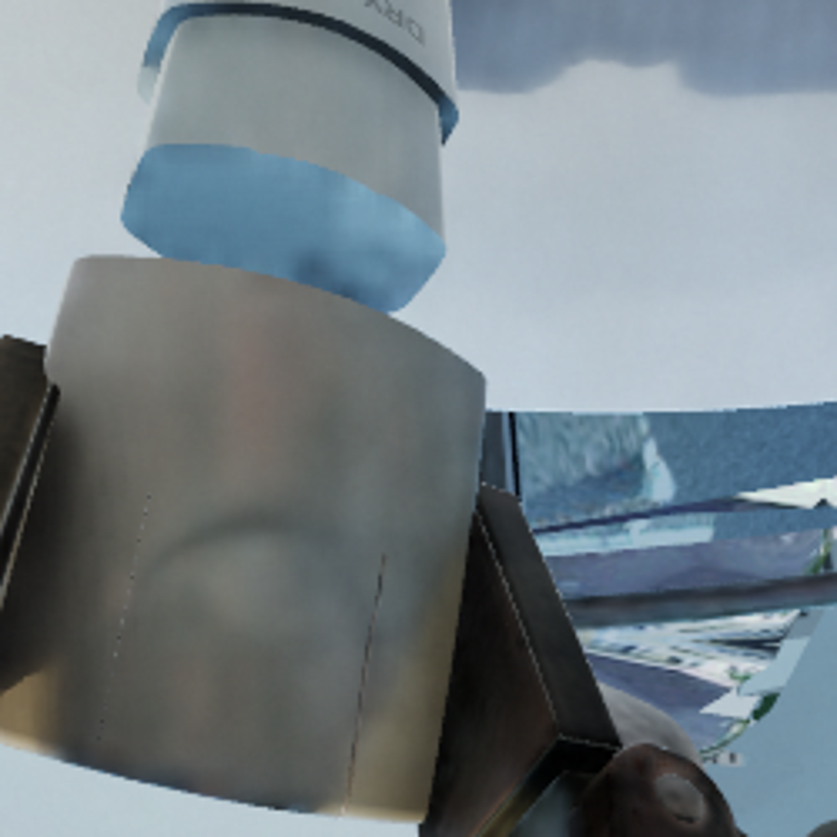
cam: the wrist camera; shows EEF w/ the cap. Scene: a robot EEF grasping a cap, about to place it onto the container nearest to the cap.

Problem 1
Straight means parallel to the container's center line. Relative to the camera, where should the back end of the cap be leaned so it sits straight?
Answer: Toward the camera
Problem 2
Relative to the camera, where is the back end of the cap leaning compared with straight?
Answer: Away from the camera
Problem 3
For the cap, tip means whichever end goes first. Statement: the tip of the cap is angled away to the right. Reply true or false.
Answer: true
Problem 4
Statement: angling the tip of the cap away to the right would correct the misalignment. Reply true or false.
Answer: false
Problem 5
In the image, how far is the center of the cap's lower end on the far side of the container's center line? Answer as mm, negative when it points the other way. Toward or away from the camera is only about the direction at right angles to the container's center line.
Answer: -5
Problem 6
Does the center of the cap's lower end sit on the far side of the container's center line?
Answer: No
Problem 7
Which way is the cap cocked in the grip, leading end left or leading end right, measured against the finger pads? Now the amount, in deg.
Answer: Left, 1°
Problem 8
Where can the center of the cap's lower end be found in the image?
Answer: (271, 347)
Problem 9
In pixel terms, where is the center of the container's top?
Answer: (282, 236)
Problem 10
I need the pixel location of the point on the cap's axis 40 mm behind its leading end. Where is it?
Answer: (193, 731)
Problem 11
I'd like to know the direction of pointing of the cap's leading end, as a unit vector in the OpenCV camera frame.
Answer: [0.18, -0.93, 0.32]
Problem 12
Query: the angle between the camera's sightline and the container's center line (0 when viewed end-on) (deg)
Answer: 46°
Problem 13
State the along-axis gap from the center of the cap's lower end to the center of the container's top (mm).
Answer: 21 mm
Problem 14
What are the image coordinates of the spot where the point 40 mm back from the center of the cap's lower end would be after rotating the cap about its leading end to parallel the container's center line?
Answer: (228, 725)
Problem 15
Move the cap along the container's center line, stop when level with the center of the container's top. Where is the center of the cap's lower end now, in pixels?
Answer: (286, 207)
